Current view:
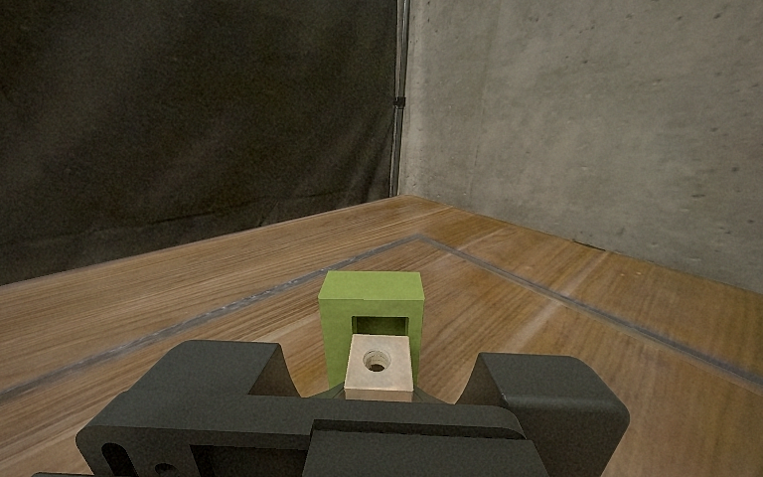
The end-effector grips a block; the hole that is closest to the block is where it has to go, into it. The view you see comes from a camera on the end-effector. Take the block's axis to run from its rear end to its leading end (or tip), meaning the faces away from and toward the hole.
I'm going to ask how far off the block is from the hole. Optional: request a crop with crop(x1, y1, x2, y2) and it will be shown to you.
crop(270, 260, 450, 440)
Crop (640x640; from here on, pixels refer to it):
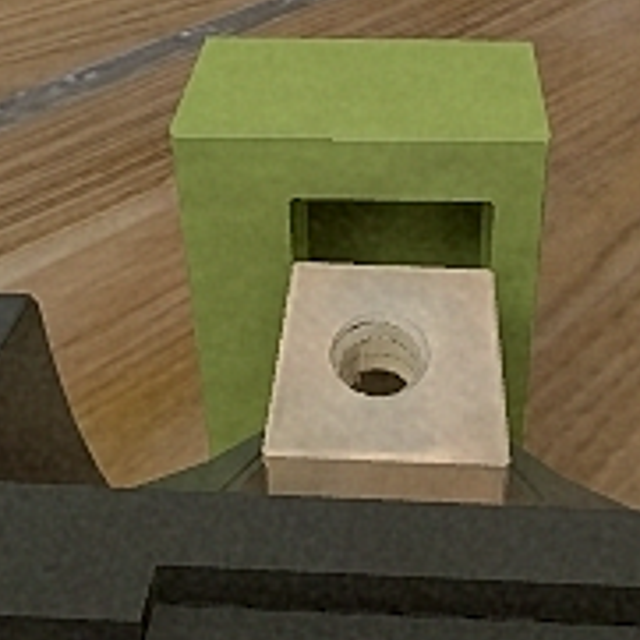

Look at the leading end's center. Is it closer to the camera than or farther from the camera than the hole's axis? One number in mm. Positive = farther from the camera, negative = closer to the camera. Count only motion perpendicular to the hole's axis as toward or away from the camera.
5.6

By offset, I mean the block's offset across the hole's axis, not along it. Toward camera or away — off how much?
5.6 mm away from the camera.

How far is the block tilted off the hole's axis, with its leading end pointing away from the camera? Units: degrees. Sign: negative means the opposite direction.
-0.9

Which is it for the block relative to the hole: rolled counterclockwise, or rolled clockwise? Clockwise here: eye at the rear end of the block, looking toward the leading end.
Clockwise
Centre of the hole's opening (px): [391, 349]
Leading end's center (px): [388, 404]
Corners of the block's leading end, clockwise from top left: [293, 259], [493, 267], [468, 526], [300, 519]
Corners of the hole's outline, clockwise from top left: [288, 198], [494, 201], [478, 478], [304, 474]
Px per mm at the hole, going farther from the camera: 4.4
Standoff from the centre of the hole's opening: 5.7 mm
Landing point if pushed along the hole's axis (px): [389, 373]
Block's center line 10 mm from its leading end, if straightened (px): [386, 463]
